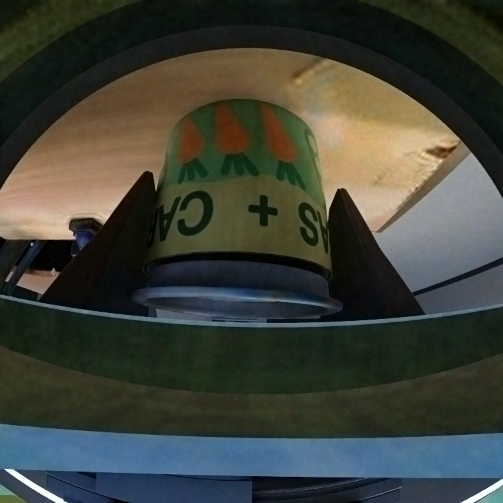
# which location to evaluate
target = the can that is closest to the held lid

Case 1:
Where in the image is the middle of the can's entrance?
x=237, y=280
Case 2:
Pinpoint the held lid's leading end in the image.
x=237, y=285
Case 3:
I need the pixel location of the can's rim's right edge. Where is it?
x=323, y=282
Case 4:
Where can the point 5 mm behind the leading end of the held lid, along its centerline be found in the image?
x=236, y=300
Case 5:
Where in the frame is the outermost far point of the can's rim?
x=237, y=294
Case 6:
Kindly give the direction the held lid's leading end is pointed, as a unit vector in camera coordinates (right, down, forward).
[0.04, -0.95, 0.32]
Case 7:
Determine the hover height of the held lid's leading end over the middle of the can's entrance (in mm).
2.5 mm
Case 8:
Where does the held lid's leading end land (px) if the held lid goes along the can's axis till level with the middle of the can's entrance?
x=237, y=278
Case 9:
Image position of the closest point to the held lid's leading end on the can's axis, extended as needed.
x=237, y=287
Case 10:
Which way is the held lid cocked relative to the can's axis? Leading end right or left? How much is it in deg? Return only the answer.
right, 1.0 degrees
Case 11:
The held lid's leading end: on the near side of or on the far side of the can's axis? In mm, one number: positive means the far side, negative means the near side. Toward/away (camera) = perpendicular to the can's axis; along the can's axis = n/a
-4.2
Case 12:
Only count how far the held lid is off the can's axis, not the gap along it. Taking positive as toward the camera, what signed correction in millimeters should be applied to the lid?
-4.2 mm
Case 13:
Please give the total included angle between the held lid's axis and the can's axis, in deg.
1.0 degrees
